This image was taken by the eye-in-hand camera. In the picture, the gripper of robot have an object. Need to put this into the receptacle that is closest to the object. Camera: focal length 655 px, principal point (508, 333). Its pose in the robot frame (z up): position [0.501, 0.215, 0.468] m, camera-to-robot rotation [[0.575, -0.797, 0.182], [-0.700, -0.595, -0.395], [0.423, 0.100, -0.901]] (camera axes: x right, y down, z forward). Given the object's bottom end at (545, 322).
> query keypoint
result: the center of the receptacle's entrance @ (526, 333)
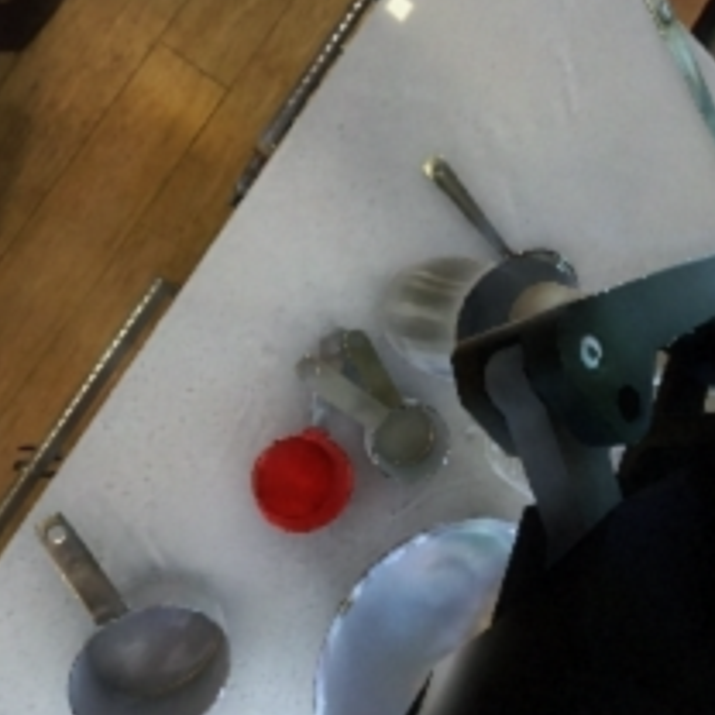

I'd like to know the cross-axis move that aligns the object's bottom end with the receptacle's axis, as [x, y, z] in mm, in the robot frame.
[-10.2, 3.2, 0.0]

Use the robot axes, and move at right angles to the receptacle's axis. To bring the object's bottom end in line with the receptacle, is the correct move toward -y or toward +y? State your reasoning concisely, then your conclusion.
Move toward the bottom of the picture ≈ 7.7 mm, along [-0.89, -0.45, 0.00]
Move further from the camera ≈ -7.5 mm, along [0.45, -0.89, 0.00]
y: 7.7 × -0.45 + -7.5 × -0.89 = 3.2 mm
So: +y

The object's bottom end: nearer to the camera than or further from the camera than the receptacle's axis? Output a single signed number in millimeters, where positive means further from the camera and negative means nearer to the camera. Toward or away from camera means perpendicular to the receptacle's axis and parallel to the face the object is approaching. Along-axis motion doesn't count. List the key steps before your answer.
Leading end at (545, 322), receptacle at (526, 333)
Gap along the axis ≈ 4.2 mm
Pushed straight in, it lands at (541, 321)
Its miss has a component of 12.5 px further from the camera
Scale that way ≈ 1.67 px/mm
Offset = 12.5 / 1.67 = 7.5 mm
So: 7.5

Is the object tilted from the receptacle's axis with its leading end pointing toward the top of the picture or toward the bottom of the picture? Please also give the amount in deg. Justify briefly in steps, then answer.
Leading end at (545, 322)
10 mm back along its center line: (553, 323)
If it were straight, that would be at (554, 324)
The difference has a component of 0.4 px toward the top of the picture
At about 1.95 px/mm, that's 0.4 / 1.95 = 0.2 mm
Its back end leans asin(0.2 / 10) = 1° that way, so its leading end points toward the bottom of the picture
So: 1° down

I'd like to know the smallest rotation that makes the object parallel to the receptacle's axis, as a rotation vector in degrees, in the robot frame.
[6, 2, 0]

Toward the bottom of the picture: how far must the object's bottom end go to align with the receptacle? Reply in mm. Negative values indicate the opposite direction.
7.7

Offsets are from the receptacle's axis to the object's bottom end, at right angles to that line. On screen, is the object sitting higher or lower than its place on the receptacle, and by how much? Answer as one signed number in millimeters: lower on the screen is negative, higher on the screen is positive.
+7.7 mm

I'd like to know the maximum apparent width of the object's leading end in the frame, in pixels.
79

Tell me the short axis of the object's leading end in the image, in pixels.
73

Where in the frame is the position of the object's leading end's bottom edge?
(538, 361)

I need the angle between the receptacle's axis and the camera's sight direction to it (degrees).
27
